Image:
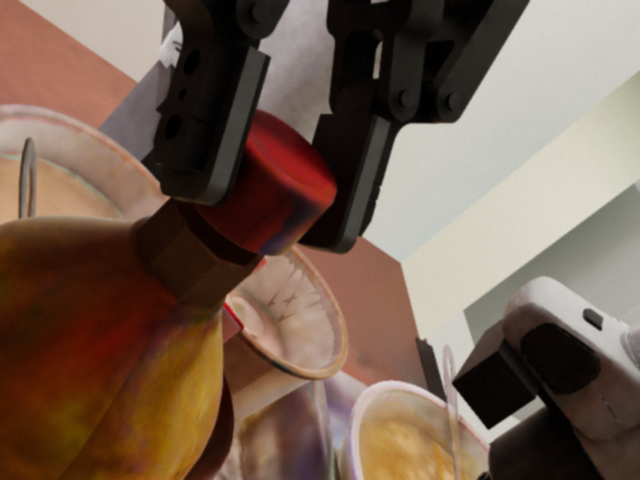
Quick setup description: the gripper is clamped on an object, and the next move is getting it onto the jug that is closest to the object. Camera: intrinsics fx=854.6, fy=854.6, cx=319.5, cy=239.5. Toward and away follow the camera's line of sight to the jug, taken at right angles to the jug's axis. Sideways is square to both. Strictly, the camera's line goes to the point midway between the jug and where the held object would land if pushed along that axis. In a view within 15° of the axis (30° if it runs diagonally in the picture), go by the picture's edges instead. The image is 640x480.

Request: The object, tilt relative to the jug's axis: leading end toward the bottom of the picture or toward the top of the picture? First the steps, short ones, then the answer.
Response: Leading end at (236, 208)
20 mm back along its center line: (281, 154)
If it were straight, that would be at (287, 160)
The difference has a component of 7.8 px toward the top of the picture
At about 3.93 px/mm, that's 7.8 / 3.93 = 2.0 mm
Its back end leans asin(2.0 / 20) = 6° that way, so its leading end points toward the bottom of the picture
So: Down
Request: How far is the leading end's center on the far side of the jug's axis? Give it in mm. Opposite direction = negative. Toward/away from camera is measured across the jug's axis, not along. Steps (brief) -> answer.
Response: Leading end at (236, 208), jug at (220, 225)
Gap along the axis ≈ 4.1 mm
Pushed straight on, it lands at (226, 217)
Its miss has a component of 9.8 px to the far side
Scale that way ≈ 1.82 px/mm
Offset = 9.8 / 1.82 = 5.4 mm
So: 5.4
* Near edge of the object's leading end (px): (212, 230)
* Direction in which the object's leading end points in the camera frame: [-0.62, 0.67, 0.42]
